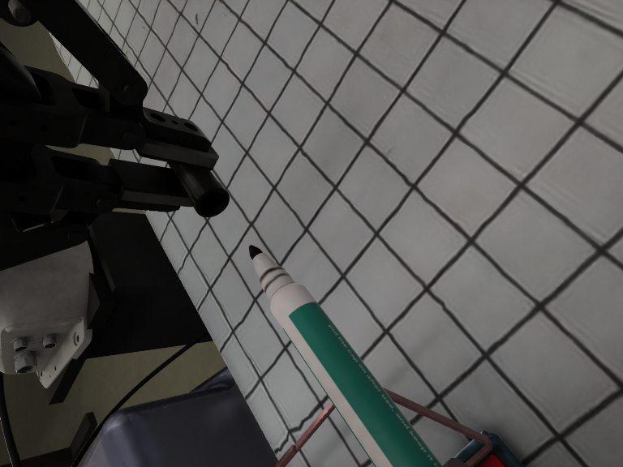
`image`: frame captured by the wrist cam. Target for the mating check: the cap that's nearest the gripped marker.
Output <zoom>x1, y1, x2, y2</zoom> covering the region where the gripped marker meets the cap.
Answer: <zoom>150, 160, 310, 320</zoom>
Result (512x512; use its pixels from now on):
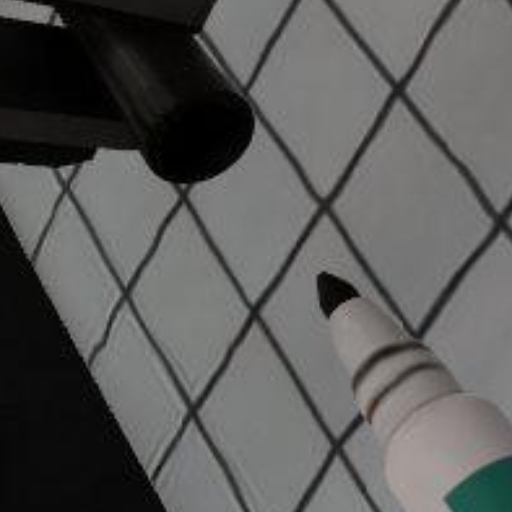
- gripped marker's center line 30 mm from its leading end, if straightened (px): x=436, y=437
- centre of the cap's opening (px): x=202, y=140
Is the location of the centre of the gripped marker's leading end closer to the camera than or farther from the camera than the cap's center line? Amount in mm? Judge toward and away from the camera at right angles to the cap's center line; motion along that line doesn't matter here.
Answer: farther, 6.8 mm
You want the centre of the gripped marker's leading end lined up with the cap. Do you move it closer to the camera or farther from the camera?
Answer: closer
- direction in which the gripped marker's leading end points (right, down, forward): [-0.54, -0.64, 0.55]
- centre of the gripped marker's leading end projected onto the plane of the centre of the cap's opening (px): x=237, y=158
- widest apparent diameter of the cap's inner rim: 94 px
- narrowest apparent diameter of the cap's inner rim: 65 px
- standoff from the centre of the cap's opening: 25.5 mm
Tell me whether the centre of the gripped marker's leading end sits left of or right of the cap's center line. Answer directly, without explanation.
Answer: right
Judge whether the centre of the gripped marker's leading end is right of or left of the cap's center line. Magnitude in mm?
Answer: right, 2.6 mm
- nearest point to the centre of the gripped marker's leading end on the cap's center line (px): x=286, y=260
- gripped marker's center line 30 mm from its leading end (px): x=437, y=437
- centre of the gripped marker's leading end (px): x=321, y=275
